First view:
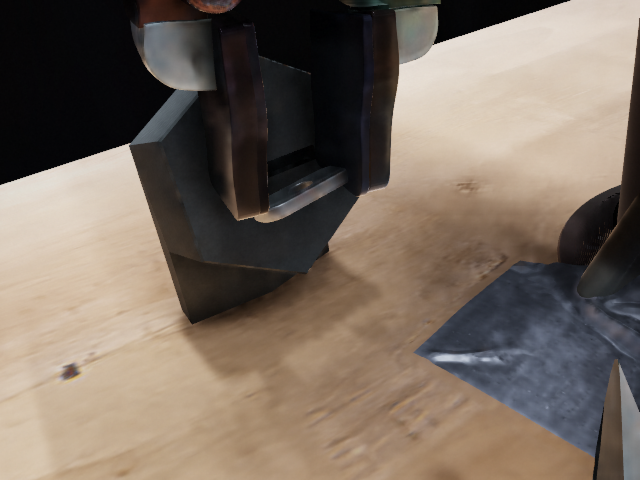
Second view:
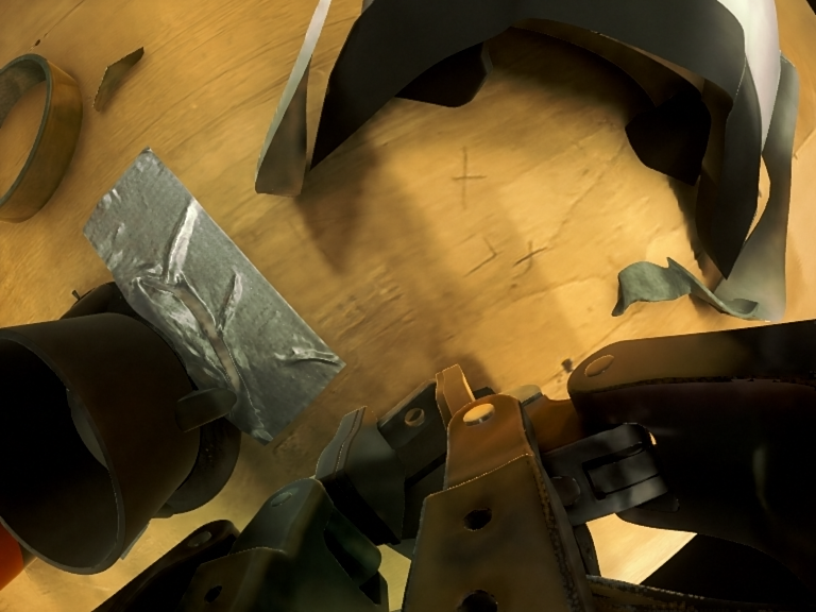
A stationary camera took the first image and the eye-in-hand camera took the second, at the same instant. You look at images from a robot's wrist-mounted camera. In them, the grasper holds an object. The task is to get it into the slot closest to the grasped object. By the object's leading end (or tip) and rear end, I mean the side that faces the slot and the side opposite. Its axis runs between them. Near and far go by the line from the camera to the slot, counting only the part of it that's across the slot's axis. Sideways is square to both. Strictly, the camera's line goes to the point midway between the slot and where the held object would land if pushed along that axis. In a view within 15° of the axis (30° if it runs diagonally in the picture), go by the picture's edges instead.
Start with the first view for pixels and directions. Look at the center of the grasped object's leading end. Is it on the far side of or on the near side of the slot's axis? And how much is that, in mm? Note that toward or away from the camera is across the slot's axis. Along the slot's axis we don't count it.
1.3 mm to the near side
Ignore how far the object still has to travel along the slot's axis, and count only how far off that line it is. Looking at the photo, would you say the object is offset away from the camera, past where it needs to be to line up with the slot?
No
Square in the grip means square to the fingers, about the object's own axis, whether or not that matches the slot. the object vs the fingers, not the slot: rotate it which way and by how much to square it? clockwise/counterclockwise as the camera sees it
clockwise, 13°
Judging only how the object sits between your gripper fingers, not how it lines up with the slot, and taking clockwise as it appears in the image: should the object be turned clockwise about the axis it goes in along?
Yes
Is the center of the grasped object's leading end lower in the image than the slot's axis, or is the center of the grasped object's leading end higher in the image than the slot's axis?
lower
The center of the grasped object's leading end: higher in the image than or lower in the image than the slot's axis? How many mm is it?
5.3 mm lower
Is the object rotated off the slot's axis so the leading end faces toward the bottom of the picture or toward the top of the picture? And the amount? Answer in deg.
1 degree up
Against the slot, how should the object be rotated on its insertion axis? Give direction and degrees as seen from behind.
Clockwise 5°
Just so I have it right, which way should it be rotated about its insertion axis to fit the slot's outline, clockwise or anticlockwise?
Clockwise
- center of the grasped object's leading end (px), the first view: (290,191)
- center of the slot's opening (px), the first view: (274,167)
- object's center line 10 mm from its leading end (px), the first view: (315,193)
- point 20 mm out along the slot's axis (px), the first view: (321,166)
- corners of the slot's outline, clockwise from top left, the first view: (227,177), (313,144), (317,158), (232,192)
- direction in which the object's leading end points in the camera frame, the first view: [-0.56, -0.12, 0.82]
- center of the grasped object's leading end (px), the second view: (424,425)
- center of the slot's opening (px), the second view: (439,461)
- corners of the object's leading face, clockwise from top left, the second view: (392,447), (451,398), (456,402), (395,453)
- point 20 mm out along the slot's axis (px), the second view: (396,419)
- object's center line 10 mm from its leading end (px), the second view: (402,403)
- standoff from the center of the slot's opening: 9.8 mm
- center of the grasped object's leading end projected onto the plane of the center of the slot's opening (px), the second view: (443,445)
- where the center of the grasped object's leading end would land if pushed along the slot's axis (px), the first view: (269,190)
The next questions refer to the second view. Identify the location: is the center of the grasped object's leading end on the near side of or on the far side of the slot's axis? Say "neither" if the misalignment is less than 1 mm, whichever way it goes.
far side
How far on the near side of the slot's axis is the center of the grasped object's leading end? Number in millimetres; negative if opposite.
-3.8
